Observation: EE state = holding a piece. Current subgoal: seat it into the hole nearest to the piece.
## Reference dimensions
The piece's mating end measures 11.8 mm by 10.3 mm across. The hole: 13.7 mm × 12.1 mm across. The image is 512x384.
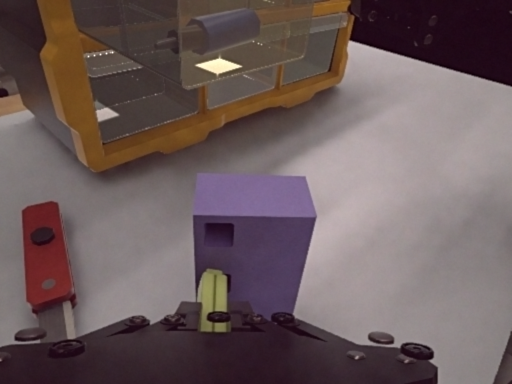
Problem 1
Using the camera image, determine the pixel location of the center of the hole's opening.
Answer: (217,283)
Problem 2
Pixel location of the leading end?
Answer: (212,276)
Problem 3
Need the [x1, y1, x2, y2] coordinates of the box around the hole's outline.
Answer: [204, 274, 231, 293]
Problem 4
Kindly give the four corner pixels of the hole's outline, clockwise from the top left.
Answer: (204,274), (231,274), (230,293), (204,293)
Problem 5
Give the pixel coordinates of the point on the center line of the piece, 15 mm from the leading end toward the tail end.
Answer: (210,304)
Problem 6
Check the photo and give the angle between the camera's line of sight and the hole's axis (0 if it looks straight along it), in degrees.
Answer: 52
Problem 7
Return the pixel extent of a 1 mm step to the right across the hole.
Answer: 2.2
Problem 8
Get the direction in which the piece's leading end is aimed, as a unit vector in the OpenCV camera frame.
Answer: [-0.06, -0.57, 0.82]
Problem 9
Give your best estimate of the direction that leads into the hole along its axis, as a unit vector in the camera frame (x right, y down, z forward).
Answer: [-0.06, -0.61, 0.79]
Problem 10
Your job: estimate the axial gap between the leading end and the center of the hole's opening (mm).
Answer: 2.7
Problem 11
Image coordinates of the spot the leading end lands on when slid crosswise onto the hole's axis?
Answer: (217,288)
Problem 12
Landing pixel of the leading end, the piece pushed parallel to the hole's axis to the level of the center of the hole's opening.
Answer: (212,271)
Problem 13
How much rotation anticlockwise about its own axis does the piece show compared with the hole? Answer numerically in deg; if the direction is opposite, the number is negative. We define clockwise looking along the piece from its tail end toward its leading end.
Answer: -13
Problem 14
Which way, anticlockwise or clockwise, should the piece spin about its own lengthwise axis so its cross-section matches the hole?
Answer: Anticlockwise
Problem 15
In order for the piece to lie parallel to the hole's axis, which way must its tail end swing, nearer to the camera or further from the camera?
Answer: Further
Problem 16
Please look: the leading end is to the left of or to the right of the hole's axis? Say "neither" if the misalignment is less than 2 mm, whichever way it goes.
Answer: Left
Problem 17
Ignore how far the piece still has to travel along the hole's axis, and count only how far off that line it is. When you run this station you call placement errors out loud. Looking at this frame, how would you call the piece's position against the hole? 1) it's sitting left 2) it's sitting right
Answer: 1
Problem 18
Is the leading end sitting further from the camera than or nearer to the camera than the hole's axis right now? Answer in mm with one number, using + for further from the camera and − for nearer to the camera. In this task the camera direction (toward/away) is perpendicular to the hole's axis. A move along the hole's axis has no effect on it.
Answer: -8.7
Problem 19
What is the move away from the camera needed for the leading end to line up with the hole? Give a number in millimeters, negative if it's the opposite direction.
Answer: 8.7
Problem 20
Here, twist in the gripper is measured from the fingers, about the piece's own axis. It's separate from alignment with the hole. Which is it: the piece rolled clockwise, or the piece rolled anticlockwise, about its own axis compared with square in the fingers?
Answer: Clockwise
